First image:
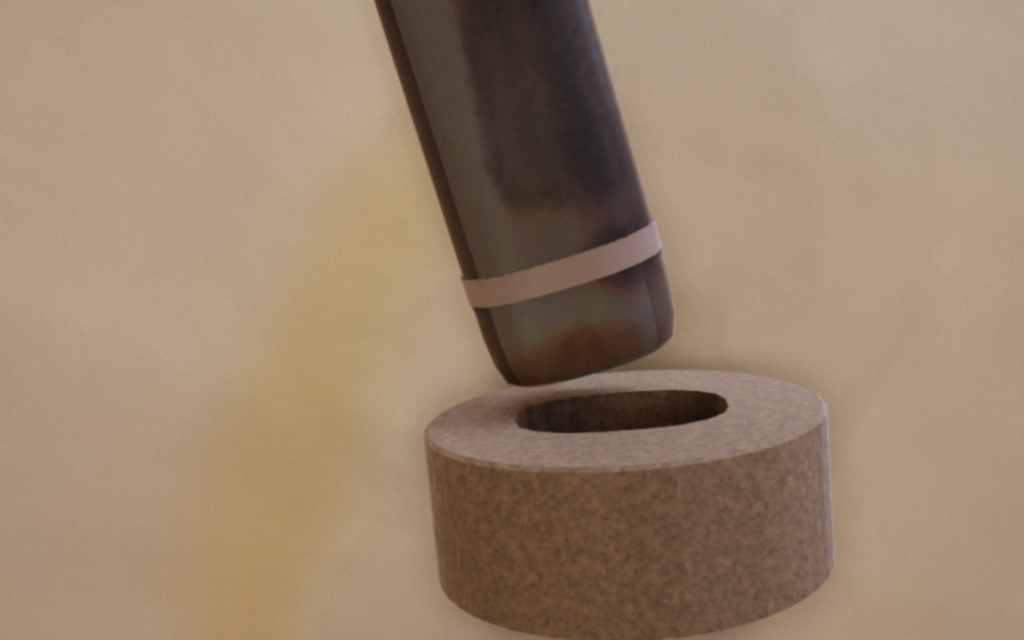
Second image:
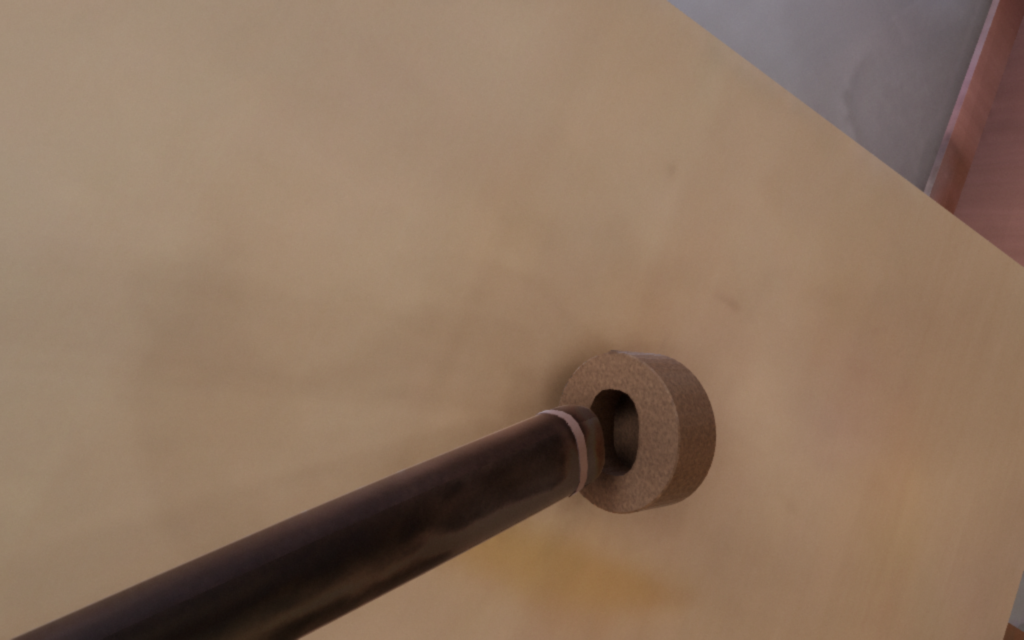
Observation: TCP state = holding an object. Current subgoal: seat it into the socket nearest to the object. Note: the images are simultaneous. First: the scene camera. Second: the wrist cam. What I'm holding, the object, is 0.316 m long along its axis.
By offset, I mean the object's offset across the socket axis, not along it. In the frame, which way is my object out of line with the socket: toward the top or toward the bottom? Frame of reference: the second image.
bottom
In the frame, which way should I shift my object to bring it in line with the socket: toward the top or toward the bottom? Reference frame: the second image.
top
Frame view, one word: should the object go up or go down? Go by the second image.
up
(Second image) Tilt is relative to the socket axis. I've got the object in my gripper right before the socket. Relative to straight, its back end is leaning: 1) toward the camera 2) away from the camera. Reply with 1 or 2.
1
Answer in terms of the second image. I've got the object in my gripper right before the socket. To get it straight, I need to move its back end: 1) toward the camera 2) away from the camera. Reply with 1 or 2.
2
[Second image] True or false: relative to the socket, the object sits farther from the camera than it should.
True
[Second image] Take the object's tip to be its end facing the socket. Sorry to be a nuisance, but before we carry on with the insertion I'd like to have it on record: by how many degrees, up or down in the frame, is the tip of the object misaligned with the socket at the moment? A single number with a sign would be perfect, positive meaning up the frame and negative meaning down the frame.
+13°
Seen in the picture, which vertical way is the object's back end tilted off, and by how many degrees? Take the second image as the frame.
Down, 13°
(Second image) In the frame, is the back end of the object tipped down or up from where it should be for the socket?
down
